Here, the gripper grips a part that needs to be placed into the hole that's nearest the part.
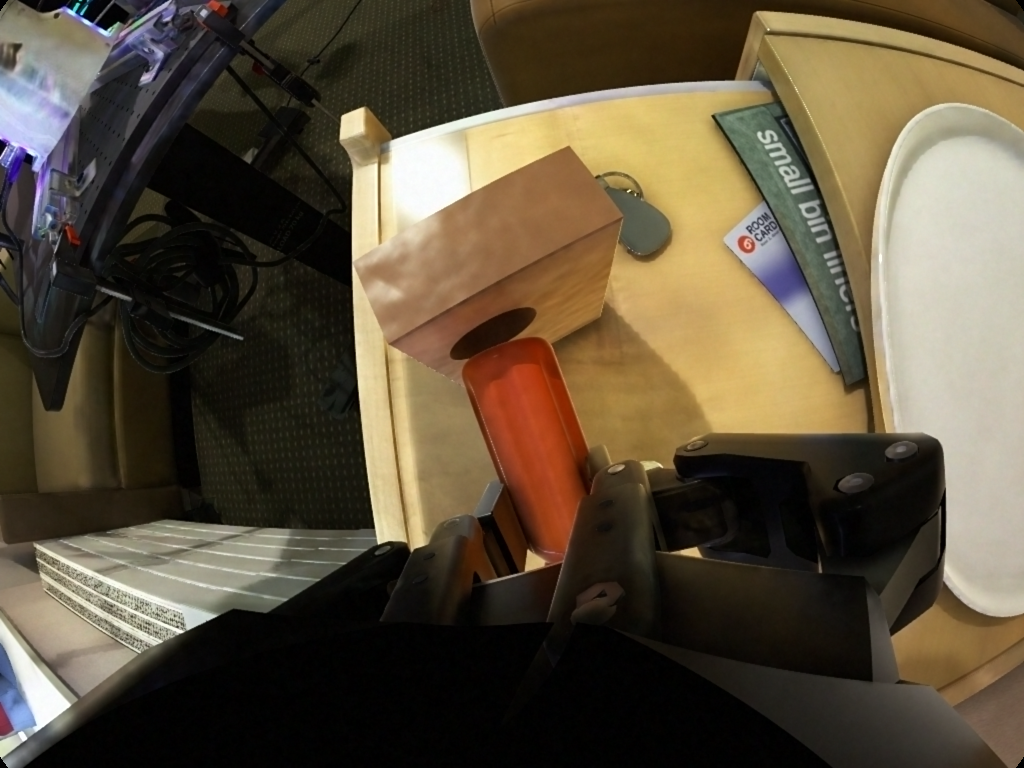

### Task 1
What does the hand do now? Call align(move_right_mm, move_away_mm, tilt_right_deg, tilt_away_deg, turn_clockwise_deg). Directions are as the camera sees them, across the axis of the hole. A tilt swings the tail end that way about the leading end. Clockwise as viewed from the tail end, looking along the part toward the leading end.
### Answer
align(-0.1, 3.2, 9, -6, 0)
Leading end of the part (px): (502, 349)
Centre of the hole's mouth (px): (493, 334)
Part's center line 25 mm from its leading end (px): (528, 423)
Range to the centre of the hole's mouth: 14.5 cm
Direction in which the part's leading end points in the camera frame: [-0.33, -0.94, 0.08]
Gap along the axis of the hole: 7 mm
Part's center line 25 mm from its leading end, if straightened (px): (539, 418)
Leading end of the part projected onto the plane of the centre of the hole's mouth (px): (492, 332)
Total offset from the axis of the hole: 3 mm
